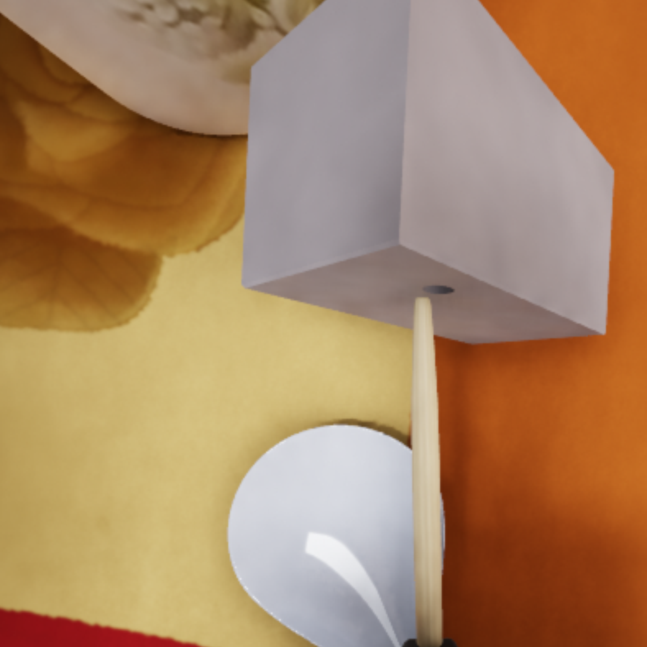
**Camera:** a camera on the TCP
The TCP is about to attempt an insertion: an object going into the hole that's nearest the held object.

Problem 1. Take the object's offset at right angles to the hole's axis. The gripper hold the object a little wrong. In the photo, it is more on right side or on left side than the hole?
Left side
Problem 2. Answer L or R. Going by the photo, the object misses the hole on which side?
L
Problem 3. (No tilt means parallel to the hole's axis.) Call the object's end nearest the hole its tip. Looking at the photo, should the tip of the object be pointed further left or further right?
It should be pointed further right.
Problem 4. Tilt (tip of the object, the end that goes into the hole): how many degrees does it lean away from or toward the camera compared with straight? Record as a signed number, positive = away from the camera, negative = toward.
-15°
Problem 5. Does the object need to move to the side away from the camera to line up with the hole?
No
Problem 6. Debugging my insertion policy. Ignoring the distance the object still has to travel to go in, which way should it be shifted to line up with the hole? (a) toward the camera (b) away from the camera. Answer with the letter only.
a
